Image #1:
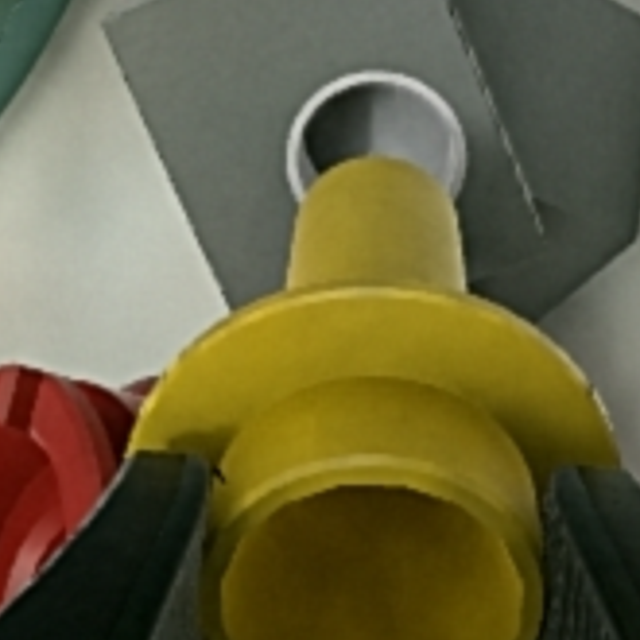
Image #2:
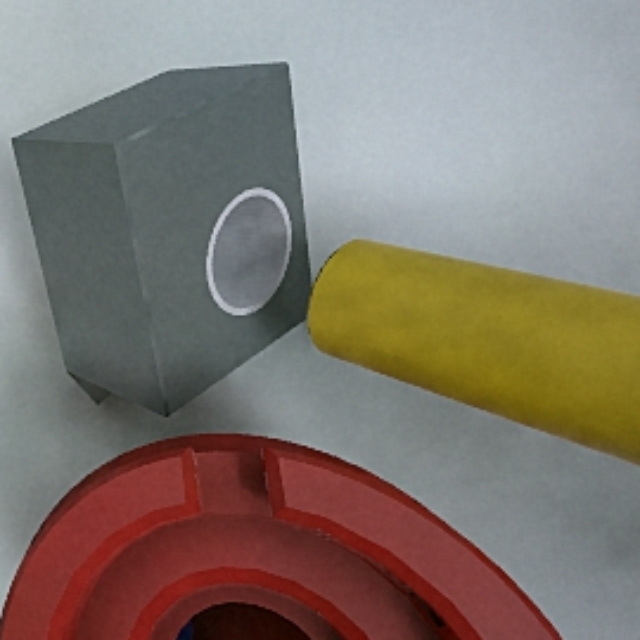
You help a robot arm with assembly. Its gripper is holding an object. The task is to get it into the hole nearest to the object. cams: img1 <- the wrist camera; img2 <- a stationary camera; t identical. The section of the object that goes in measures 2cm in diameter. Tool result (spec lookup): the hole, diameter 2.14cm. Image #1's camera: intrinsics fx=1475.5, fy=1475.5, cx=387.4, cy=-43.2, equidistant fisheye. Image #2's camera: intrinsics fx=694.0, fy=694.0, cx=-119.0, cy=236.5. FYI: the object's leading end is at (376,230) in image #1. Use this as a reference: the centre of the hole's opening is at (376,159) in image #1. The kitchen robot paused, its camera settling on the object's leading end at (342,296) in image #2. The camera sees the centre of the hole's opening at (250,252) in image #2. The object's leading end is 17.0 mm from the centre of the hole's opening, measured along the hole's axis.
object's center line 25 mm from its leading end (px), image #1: (375,316)
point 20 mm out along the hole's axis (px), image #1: (375,203)
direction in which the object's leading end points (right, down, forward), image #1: [0.00, -0.19, 0.98]
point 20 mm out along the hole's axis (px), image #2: (365,274)
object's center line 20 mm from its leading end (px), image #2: (487,336)
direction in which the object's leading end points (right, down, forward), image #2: [-0.45, -0.21, 0.87]
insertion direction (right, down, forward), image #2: [-0.46, -0.15, 0.88]
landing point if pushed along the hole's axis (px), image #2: (248,275)
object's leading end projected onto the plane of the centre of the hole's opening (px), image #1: (377,190)
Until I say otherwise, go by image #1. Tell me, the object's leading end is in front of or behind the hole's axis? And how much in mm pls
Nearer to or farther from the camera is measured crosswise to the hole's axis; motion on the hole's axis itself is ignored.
4 mm behind
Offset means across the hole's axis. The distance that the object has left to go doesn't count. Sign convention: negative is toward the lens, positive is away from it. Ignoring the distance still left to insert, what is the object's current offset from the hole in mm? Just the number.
4
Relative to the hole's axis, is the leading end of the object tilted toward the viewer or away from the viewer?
toward
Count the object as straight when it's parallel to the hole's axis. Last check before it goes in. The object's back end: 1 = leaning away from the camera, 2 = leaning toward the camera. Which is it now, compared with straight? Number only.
1
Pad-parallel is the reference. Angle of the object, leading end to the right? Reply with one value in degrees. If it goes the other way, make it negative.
0
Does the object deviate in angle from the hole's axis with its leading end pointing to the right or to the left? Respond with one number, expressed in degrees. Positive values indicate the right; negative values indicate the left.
0
